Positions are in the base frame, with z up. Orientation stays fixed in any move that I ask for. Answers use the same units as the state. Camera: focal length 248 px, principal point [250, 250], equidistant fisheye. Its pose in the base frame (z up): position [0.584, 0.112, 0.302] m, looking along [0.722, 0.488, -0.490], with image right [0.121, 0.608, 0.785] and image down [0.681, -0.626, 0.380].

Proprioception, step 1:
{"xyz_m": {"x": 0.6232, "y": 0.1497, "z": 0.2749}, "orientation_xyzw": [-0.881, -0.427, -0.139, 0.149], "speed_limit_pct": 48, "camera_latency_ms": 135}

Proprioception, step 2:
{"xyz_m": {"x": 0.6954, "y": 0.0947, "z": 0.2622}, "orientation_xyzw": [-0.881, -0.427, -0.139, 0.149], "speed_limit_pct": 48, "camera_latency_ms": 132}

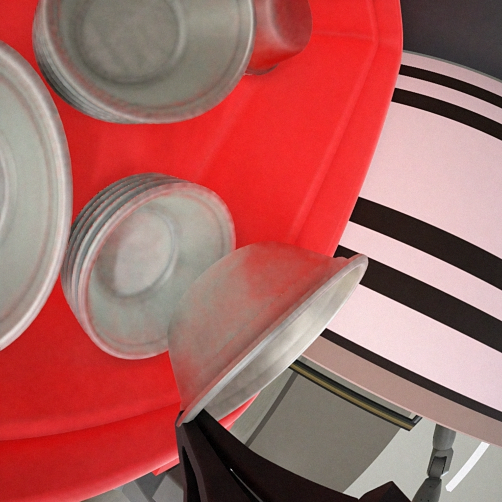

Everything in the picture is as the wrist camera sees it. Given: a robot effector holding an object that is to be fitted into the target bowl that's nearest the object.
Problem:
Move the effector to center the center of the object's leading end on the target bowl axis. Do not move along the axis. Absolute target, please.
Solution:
{"x": 0.6971, "y": 0.0812, "z": 0.2622}
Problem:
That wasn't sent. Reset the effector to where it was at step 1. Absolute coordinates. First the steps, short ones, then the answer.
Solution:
Now at {"x": 0.6954, "y": 0.0947, "z": 0.2622}
Move by {"x": -0.0722, "y": 0.0550, "z": 0.0127}
x: 0.6954 - 0.0722 = 0.6232
y: 0.0947 + 0.0550 = 0.1497
z: 0.2622 + 0.0127 = 0.2749
=> {"x": 0.6232, "y": 0.1497, "z": 0.2749}
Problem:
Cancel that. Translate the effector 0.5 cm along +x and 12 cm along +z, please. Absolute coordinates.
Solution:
{"x": 0.7004, "y": 0.0947, "z": 0.3822}
